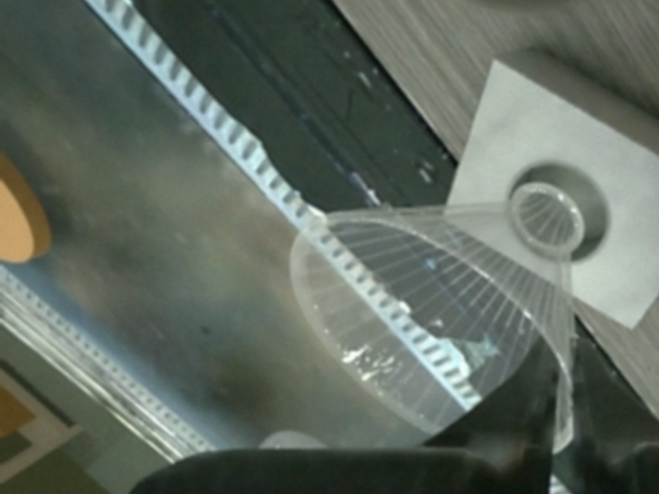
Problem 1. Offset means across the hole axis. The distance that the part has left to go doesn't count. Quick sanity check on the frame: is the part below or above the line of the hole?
Above

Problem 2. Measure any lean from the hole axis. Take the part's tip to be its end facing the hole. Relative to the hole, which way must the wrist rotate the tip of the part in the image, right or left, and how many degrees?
Left, 6 degrees

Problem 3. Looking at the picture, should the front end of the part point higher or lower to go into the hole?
lower
